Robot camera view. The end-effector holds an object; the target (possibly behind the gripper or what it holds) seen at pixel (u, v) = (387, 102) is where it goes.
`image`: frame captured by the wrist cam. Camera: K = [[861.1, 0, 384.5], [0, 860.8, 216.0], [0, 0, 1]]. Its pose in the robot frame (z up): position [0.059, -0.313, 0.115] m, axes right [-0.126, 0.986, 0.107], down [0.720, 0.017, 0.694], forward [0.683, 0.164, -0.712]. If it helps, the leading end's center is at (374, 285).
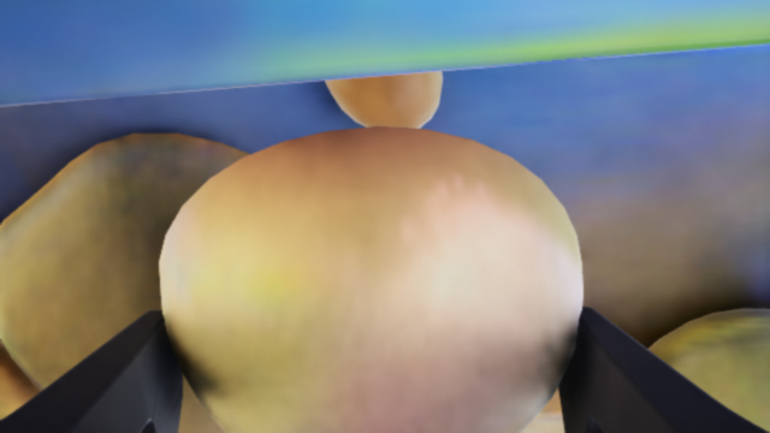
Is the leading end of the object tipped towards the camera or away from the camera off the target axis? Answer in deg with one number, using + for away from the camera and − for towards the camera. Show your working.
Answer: Leading end at (374, 285)
20 mm back along its center line: (376, 415)
If it were straight, that would be at (390, 413)
The difference has a component of 1.2 px away from the camera
At about 4.69 px/mm, that's 1.2 / 4.69 = 0.3 mm
Its tail end leans asin(0.3 / 20) = 1° that way, so its leading end points towards the camera
Answer: -1
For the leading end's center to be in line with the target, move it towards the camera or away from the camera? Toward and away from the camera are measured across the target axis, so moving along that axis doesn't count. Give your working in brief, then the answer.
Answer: Leading end at (374, 285), target at (387, 102)
Gap along the axis ≈ 30.2 mm
Pushed straight on, it lands at (355, 143)
Its miss has a component of 35.4 px away from the camera
Scale that way ≈ 5.04 px/mm
Offset = 35.4 / 5.04 = 7.0 mm
Answer: Towards
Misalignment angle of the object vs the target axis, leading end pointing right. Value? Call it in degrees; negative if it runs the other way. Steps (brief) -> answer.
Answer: Leading end at (374, 285)
20 mm back along its center line: (376, 415)
If it were straight, that would be at (390, 413)
The difference has a component of 14.5 px left
At about 8.48 px/mm, that's 14.5 / 8.48 = 1.7 mm
Its tail end leans asin(1.7 / 20) = 5° that way, so its leading end points right
Answer: +5
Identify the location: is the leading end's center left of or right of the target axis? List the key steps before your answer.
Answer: Leading end at (374, 285), target at (387, 102)
Gap along the axis ≈ 30.2 mm
Pushed straight on, it lands at (355, 143)
Its miss has a component of 37.9 px left
Scale that way ≈ 6.39 px/mm
Offset = 37.9 / 6.39 = 5.9 mm
Answer: Left
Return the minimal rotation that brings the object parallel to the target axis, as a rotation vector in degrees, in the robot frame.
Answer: [-5, -2, 0]
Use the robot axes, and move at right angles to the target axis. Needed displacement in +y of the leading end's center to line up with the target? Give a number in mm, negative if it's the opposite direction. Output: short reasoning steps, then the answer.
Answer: Move right ≈ 5.9 mm, along [-0.24, 0.97, 0.00]
Move away from the camera ≈ -7.0 mm, along [0.97, 0.24, 0.00]
y: 5.9 × 0.97 + -7.0 × 0.24 = 4.0 mm
Answer: +4.0
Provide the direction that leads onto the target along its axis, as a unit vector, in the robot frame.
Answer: [0.00, 0.00, -1.00]
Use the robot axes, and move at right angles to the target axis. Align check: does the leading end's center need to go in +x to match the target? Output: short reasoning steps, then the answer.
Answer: Move right ≈ 5.9 mm, along [-0.24, 0.97, 0.00]
Move away from the camera ≈ -7.0 mm, along [0.97, 0.24, 0.00]
x: 5.9 × -0.24 + -7.0 × 0.97 = -8.2 mm
Answer: No
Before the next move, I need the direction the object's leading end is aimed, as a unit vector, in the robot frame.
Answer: [-0.03, 0.08, -1.00]
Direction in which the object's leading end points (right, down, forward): [-0.02, -0.71, 0.70]
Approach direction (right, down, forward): [-0.11, -0.69, 0.71]
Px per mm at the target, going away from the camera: 5.2
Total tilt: 5 degrees
